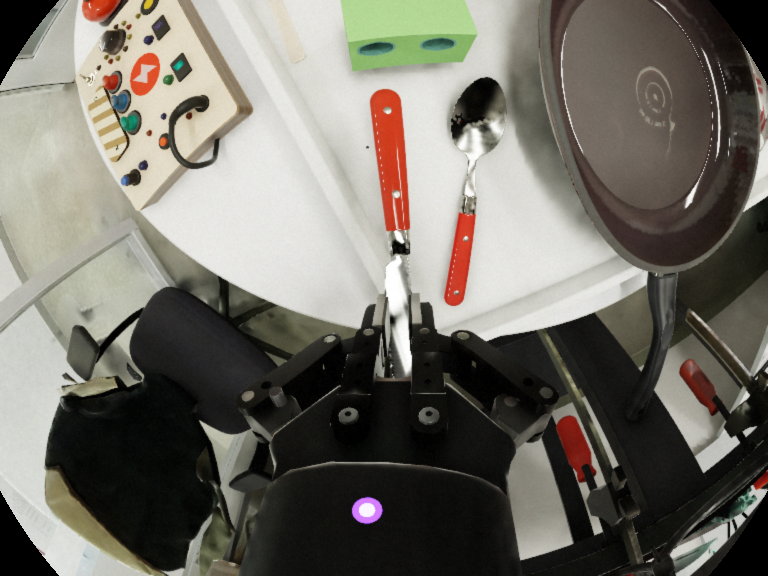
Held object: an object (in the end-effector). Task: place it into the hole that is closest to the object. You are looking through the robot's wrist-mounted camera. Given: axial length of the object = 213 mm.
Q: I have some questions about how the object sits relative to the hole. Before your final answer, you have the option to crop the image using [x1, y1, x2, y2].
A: [280, 30, 460, 210]
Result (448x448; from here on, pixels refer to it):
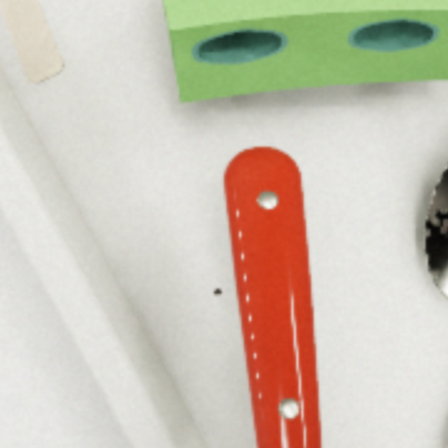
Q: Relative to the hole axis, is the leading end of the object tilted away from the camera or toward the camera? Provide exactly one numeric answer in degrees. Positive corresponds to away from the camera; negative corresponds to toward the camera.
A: -1.0
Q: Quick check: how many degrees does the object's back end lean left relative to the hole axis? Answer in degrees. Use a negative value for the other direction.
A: 4.5
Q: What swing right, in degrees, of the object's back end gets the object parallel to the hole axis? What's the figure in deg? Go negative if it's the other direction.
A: 4.5
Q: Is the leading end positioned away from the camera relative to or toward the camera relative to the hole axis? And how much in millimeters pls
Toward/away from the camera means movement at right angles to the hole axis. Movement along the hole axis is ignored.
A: Away, 12.3 mm
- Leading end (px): (259, 148)
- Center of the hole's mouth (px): (239, 46)
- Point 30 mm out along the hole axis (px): (261, 148)
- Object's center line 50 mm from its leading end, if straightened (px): (295, 336)
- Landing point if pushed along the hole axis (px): (243, 72)
